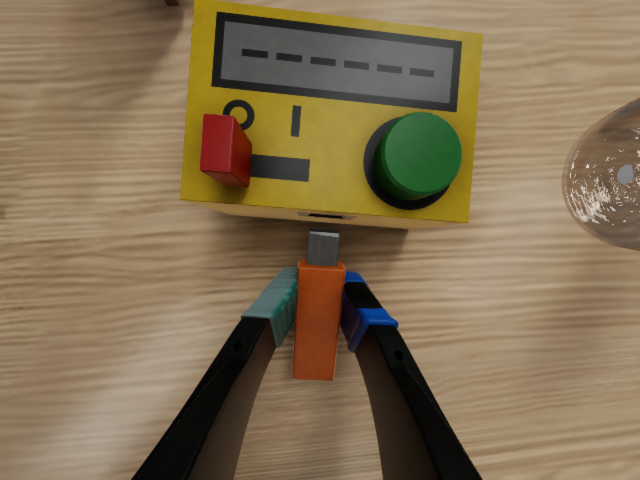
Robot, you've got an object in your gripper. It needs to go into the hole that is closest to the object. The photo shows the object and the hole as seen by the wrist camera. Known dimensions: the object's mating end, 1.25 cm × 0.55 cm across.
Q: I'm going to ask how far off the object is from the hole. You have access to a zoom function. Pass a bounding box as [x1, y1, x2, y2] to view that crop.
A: [240, 200, 410, 370]
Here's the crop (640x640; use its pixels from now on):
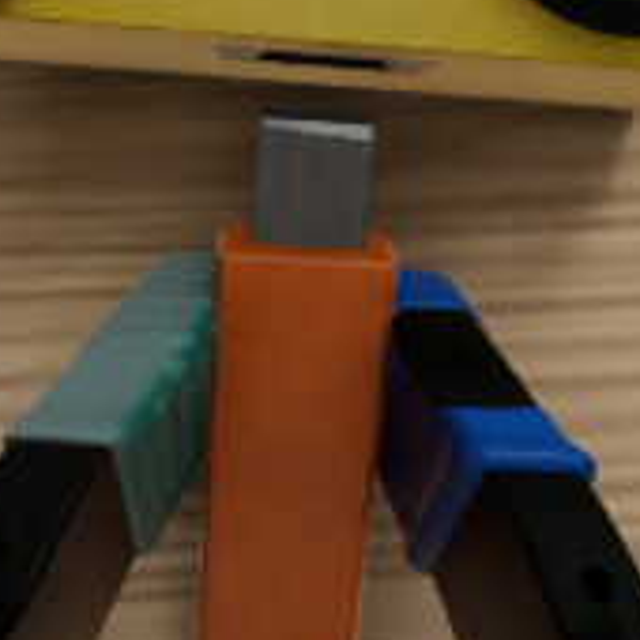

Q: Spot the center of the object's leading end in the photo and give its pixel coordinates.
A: [317, 115]

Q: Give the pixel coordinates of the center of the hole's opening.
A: [323, 60]

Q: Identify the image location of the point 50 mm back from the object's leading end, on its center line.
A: [286, 509]

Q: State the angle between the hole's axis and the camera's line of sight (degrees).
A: 83.4 degrees

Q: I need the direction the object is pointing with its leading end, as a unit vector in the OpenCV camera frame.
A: [0.07, -0.96, -0.25]

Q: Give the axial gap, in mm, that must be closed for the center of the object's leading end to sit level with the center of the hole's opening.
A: 6.4 mm

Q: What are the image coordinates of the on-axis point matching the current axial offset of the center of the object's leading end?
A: [319, 117]

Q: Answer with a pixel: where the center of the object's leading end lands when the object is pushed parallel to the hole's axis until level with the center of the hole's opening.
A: [321, 55]

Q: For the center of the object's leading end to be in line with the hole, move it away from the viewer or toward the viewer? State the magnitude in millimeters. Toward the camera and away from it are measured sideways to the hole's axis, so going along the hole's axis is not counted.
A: Hard to tell from this view: probably between 4.0 mm toward and 11.0 mm away. I'd look again from closer, or from another side.

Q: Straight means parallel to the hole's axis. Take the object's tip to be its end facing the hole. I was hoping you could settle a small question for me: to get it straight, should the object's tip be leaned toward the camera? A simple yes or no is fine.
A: No

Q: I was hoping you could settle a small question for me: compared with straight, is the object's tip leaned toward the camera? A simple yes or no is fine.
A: Yes

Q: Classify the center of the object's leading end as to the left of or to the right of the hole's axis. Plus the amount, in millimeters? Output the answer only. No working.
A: Left, 0.2 mm

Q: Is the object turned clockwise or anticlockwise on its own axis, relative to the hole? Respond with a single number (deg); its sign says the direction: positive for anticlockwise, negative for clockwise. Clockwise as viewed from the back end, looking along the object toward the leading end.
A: 1.4

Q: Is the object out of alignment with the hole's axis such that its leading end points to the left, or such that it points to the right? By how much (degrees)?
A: Right, 0.3 degrees
